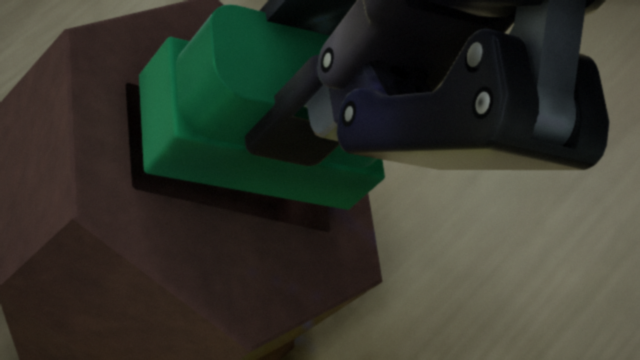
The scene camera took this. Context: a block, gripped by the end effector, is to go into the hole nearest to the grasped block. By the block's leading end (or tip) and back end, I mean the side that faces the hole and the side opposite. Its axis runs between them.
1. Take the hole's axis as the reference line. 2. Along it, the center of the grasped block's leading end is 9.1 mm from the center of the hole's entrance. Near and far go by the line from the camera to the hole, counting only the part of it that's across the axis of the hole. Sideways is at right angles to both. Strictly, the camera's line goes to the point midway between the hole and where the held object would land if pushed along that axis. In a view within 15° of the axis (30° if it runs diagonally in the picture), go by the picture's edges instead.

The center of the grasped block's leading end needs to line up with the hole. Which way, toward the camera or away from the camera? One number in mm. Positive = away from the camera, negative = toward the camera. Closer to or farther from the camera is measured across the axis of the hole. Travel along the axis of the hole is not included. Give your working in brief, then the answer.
Leading end at [246, 142], hole at [230, 159]
Gap along the axis ≈ 9.1 mm
Pushed straight in, it lands at [228, 158]
Its miss has a component of 0.6 px toward the camera
Scale that way ≈ 2.51 px/mm
Offset = 0.6 / 2.51 = 0.2 mm
Answer: 0.2

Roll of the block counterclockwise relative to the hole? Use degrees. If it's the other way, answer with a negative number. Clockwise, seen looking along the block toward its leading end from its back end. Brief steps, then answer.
Across its leading end, its midline runs from [141, 121] to [344, 162]
Matched to the hole, that would run from [141, 123] to [344, 160]
So it's rolled about 1° clockwise
Answer: -1

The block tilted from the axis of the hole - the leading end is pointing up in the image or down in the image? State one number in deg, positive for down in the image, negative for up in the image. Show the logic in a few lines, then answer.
Leading end at [246, 142]
10 mm back along its center line: [264, 124]
If it were straight, that would be at [267, 125]
The difference has a component of 2.7 px up in the image
At about 3.72 px/mm, that's 2.7 / 3.72 = 0.7 mm
Its back end leans asin(0.7 / 10) = 4° that way, so its leading end points down in the image
Answer: 4

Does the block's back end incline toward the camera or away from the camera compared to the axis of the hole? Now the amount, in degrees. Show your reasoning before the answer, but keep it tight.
If it were straight, the block would be seen about 47° from end-on
It's seen about 42° from end-on
Its back end leans 47 - 42 = 5° toward the camera, so its leading end points away from the camera
Answer: 5° toward

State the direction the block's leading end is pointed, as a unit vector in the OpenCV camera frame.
[-0.50, 0.47, 0.73]

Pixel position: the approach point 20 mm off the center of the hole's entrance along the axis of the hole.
[271, 125]

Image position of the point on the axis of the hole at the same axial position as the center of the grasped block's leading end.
[248, 144]
